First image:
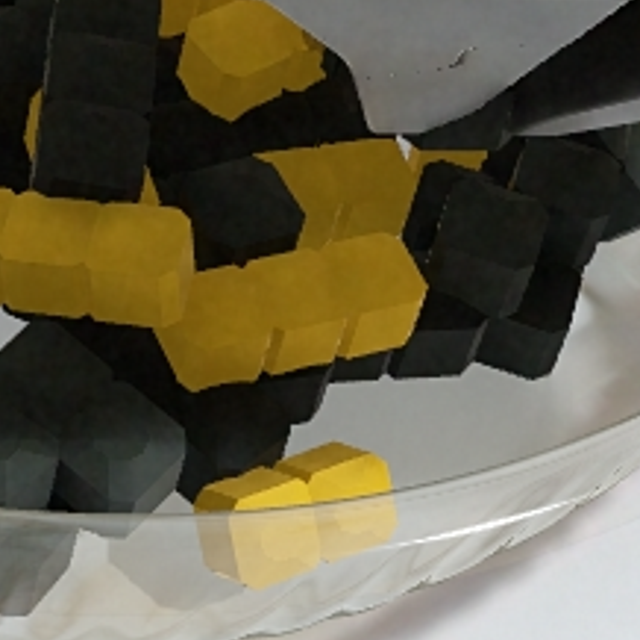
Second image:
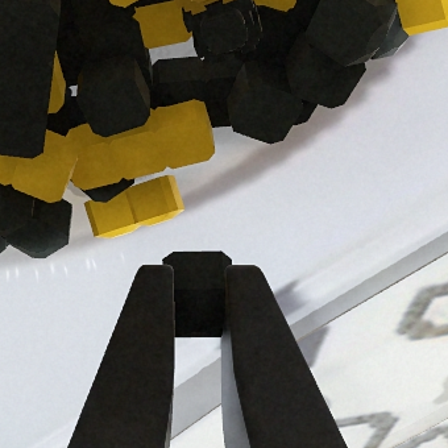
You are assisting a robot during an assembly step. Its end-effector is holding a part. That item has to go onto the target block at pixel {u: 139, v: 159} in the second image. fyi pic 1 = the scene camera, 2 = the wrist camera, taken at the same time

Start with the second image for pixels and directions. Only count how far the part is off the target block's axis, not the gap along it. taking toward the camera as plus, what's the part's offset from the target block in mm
-1.9 mm
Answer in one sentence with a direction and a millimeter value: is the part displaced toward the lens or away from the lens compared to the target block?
It is displaced 1.9 mm away from the lens.
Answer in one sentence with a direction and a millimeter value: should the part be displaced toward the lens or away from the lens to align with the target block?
It should be displaced 1.9 mm toward the lens.
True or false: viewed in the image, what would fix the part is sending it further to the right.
False
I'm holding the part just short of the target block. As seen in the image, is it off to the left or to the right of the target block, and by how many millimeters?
To the right, 6.7 mm
